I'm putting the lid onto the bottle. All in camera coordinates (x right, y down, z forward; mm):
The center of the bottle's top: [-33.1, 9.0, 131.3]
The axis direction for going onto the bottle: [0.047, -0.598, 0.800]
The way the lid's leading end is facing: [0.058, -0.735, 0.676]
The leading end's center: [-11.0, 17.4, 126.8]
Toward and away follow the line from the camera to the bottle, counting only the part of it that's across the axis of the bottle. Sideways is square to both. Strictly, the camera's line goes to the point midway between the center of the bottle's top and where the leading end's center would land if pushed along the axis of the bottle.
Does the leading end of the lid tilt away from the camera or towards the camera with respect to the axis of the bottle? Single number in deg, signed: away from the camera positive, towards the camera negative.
-10

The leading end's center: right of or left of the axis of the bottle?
Right

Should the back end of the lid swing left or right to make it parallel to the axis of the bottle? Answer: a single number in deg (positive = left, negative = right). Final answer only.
2
